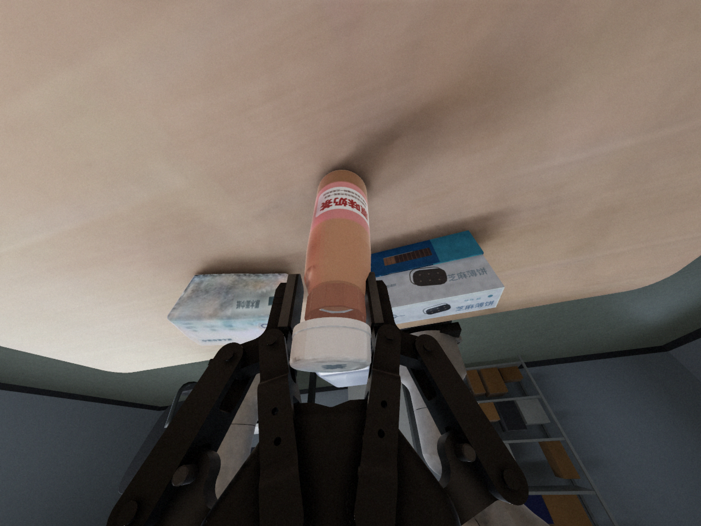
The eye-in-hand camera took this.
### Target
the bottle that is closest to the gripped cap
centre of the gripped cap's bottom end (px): (332, 330)
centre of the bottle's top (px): (335, 321)
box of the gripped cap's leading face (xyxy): [293, 316, 370, 341]
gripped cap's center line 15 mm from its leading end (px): (331, 361)
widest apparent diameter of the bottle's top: 62 px
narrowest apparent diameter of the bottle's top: 29 px
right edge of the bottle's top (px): (366, 321)
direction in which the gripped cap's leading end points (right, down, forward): [-0.03, -0.81, 0.58]
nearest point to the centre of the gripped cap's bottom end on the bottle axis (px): (335, 333)
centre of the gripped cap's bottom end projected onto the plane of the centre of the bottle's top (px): (332, 319)
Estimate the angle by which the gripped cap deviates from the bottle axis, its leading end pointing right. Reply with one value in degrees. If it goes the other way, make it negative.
0
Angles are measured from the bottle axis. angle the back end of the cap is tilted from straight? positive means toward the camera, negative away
-7°
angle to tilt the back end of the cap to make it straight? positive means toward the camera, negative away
+7°
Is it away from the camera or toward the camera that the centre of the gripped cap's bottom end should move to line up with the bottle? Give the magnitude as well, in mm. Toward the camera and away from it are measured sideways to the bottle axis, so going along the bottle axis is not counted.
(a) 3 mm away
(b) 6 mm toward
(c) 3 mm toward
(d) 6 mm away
a
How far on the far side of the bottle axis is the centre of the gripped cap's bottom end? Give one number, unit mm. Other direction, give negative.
-3
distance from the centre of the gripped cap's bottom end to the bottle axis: 3 mm
